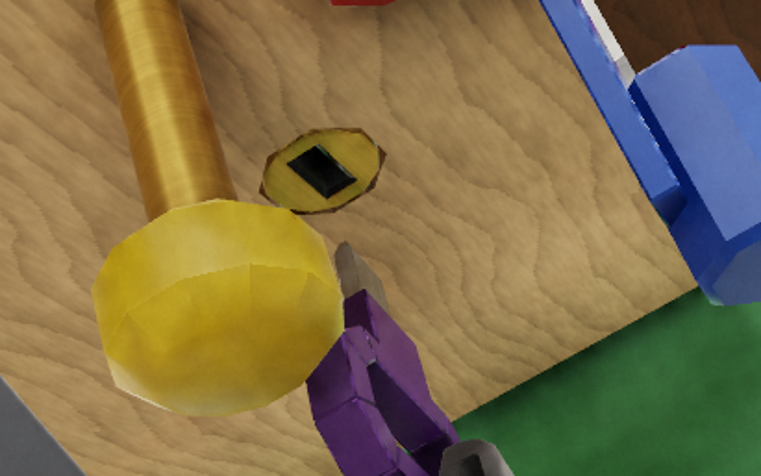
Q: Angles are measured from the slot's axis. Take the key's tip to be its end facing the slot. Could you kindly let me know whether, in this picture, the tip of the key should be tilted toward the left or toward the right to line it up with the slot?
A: The tip should be tilted toward the left.
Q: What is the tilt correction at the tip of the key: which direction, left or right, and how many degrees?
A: Left, 4°
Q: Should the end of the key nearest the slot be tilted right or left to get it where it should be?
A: left
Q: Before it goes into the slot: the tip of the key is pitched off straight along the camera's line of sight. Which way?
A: Away from the lens
